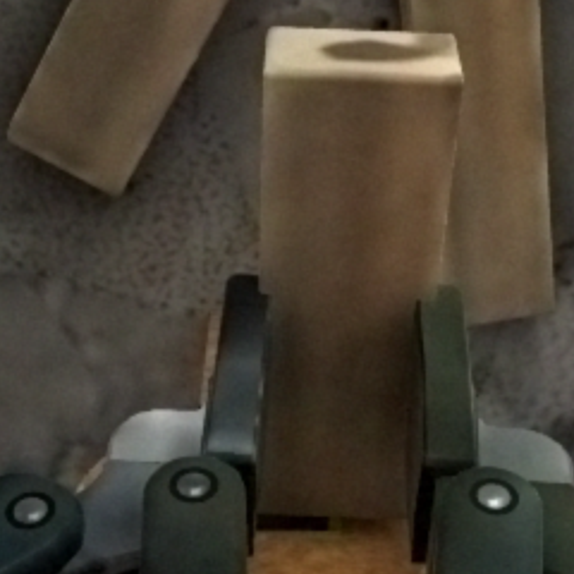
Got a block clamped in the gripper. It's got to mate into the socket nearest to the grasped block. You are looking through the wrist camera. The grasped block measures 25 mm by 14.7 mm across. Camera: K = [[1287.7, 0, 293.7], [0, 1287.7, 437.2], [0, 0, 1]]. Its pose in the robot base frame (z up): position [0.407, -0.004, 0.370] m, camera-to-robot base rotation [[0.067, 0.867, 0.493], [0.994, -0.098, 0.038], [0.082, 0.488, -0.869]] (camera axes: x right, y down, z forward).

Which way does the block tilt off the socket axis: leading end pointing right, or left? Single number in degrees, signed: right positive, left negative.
1
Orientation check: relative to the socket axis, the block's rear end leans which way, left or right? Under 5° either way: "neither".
neither
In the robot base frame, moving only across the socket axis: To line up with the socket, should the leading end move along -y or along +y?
-y
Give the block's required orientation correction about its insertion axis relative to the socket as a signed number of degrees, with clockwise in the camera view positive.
-5°
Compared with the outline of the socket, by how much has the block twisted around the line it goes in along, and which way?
Clockwise, 5°.
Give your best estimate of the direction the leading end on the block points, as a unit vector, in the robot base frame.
[0.98, -0.09, -0.19]
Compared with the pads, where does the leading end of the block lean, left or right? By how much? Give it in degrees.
0°
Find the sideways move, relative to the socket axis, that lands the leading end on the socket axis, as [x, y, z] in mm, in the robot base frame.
[-1.5, -11.2, -1.2]
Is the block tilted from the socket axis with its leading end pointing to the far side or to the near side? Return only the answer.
Far side
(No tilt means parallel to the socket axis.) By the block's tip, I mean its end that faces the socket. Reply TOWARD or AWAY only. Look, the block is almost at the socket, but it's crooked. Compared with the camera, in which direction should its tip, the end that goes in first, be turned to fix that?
TOWARD
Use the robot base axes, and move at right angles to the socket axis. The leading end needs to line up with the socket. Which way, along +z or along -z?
-z
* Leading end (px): (330, 488)
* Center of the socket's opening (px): (260, 504)
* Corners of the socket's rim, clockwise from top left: (182, 479), (332, 481), (342, 531), (183, 529)
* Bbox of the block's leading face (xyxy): [253, 456, 408, 522]
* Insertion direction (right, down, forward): [-0.07, 0.87, 0.48]
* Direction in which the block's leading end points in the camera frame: [-0.04, 0.77, 0.64]
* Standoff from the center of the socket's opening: 4.0 mm
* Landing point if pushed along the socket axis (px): (328, 509)
